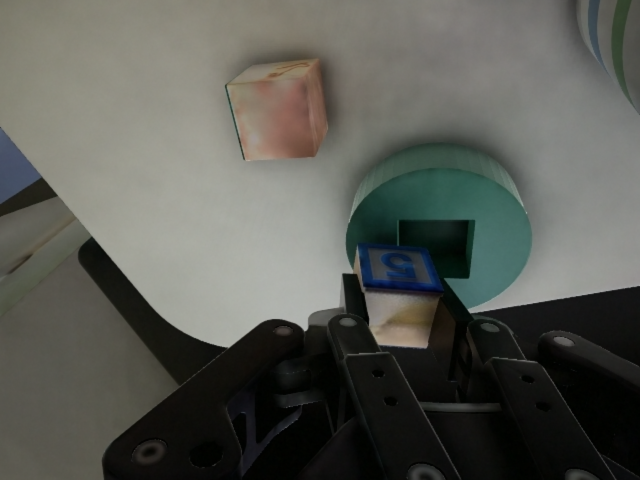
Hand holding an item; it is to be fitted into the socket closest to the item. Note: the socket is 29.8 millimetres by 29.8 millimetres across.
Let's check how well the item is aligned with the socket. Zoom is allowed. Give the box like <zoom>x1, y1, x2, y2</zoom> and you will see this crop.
<zoom>270, 160, 540, 430</zoom>
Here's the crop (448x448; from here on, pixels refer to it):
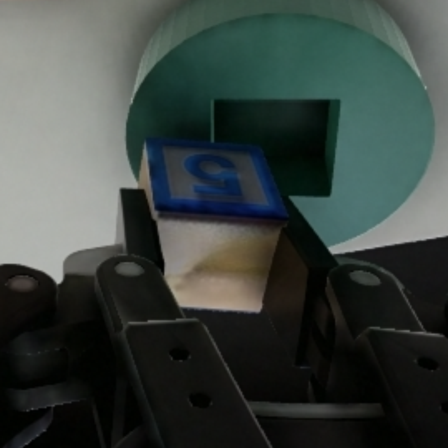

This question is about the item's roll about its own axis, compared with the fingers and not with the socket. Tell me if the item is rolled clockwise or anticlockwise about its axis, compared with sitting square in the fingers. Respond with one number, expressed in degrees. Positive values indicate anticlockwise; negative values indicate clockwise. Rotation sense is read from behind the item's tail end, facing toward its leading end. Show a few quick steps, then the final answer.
Across its leading end, its midline runs from [137, 183] to [248, 191]
Square in the fingers, that would run from [137, 185] to [249, 190]
So it's rolled about 2° clockwise
So: -2

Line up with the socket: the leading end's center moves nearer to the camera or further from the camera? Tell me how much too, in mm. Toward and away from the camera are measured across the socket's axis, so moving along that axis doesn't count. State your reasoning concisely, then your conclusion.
Leading end at [193, 187], socket at [272, 149]
Gap along the axis ≈ 6.6 mm
Pushed straight in, it lands at [194, 171]
Its miss has a component of 23.9 px further from the camera
Scale that way ≈ 3.12 px/mm
Offset = 23.9 / 3.12 = 7.7 mm
So: Nearer, 7.7 mm

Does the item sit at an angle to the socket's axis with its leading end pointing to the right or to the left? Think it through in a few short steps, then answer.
Leading end at [193, 187]
20 mm back along its center line: [204, 239]
If it were straight, that would be at [188, 243]
The difference has a component of 16.5 px to the right
At about 4.43 px/mm, that's 16.5 / 4.43 = 3.7 mm
Its tail end leans asin(3.7 / 20) = 11° that way, so its leading end points to the left
So: Left

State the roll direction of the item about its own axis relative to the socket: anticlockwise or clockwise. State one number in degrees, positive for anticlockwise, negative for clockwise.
-12

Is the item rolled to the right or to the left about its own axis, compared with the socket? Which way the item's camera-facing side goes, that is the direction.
Right

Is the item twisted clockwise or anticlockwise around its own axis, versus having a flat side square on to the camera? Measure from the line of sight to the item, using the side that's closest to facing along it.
Clockwise

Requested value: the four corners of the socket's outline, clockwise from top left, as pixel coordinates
[210, 99], [341, 98], [330, 197], [212, 194]

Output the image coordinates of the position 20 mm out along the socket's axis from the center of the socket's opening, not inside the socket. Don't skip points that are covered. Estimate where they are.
[275, 202]

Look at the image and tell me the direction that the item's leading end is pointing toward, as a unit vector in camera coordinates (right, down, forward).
[0.01, -0.52, 0.86]

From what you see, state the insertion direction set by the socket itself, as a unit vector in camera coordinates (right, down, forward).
[0.18, -0.58, 0.80]
